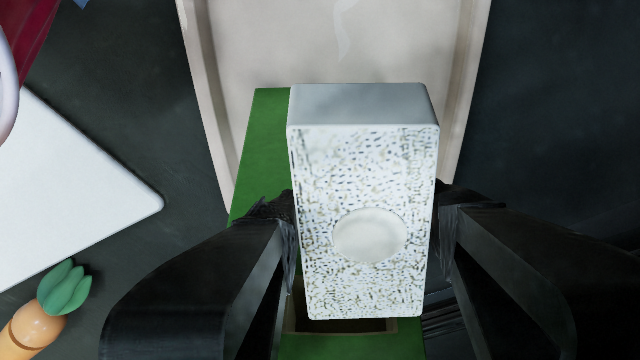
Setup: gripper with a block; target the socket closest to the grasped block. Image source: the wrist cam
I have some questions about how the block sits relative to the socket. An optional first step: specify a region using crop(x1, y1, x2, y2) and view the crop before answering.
crop(220, 10, 570, 360)
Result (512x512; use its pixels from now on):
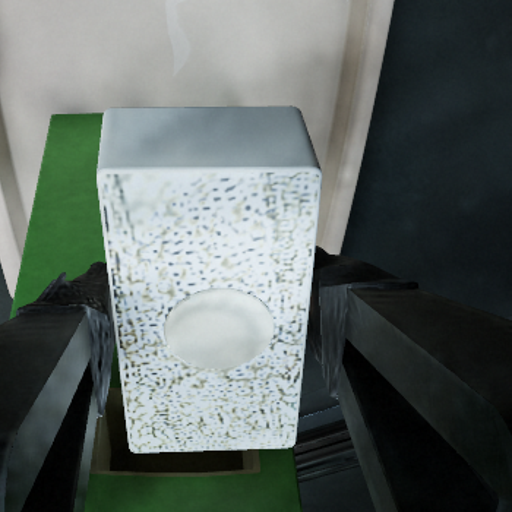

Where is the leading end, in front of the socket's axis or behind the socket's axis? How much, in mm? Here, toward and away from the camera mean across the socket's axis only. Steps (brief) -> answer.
Leading end at [209, 412], socket at [174, 429]
Gap along the axis ≈ 13.2 mm
Pushed straight in, it lands at [208, 443]
Its miss has a component of 13.8 px toward the viewer
Scale that way ≈ 3.6 px/mm
Offset = 13.8 / 3.6 = 3.8 mm
Final answer: 3.8 mm in front

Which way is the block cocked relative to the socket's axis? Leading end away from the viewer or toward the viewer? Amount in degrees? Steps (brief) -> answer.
If it were straight, the block would be seen about 34° from end-on
It's seen about 39° from end-on
Its back end leans 39 - 34 = 5° away from the viewer, so its leading end points toward the viewer
Final answer: 5 deg toward

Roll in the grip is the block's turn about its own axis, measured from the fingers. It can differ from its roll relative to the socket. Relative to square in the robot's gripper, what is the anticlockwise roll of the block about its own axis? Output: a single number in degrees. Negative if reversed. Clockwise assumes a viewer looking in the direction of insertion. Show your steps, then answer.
Across its leading end, its midline runs from [130, 415] to [288, 409]
Square in the fingers, that would run from [130, 416] to [287, 408]
So it's rolled about 1° clockwise
Final answer: -1

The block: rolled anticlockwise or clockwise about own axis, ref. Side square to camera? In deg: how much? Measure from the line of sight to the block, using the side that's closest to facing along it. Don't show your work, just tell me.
3 deg anticlockwise

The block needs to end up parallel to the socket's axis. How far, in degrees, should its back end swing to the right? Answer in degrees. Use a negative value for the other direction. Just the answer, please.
+1

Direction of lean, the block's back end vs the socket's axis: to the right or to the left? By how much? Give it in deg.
1 deg left

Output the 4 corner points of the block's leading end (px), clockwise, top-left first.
[131, 379], [281, 373], [295, 448], [129, 454]

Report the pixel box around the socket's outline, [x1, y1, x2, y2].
[95, 389, 254, 473]

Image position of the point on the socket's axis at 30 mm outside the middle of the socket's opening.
[171, 353]

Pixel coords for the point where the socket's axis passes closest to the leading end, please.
[172, 398]

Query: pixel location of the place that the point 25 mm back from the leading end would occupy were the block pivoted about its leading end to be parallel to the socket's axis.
[210, 343]

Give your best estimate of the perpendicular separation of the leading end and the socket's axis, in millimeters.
9.2
